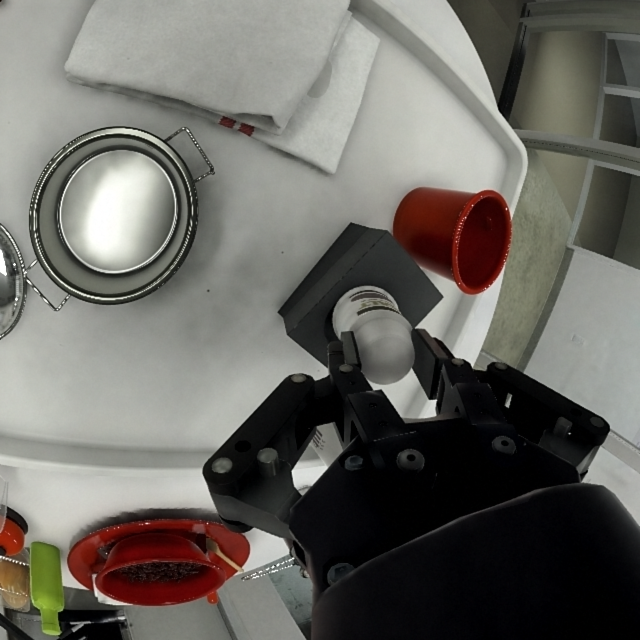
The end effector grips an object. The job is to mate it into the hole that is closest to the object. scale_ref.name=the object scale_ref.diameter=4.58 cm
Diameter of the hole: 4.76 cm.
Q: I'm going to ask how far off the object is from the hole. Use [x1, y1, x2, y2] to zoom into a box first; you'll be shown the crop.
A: [310, 220, 490, 400]
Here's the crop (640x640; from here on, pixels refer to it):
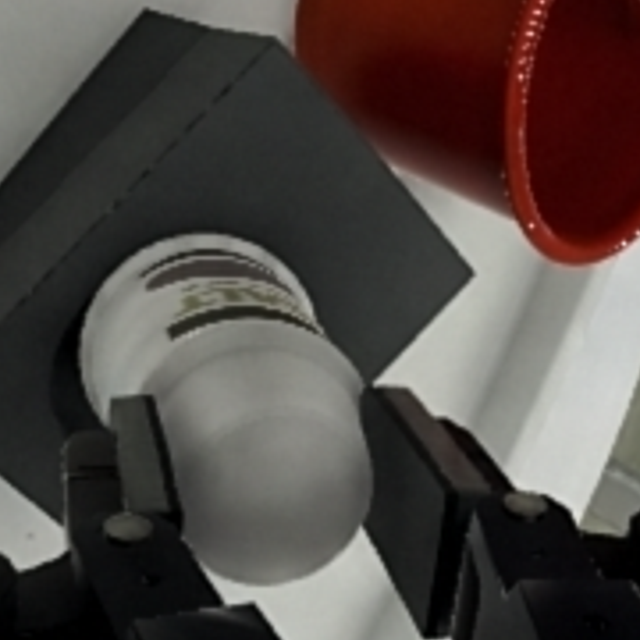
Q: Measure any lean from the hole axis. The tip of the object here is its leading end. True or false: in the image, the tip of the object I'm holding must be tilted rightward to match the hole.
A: False
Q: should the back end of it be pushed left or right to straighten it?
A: right
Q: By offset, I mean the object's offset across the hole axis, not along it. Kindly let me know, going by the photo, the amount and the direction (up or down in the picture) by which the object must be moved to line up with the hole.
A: Down, 7.8 mm
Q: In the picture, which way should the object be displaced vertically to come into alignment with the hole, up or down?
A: Down
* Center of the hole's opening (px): (168, 380)
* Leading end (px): (199, 350)
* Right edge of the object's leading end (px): (315, 349)
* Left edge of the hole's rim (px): (49, 387)
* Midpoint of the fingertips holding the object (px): (250, 451)
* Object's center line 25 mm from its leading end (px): (222, 395)
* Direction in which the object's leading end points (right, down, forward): [-0.02, -0.31, 0.95]
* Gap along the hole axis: 5.7 mm
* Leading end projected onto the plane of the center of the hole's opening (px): (190, 341)
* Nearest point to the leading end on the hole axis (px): (177, 390)
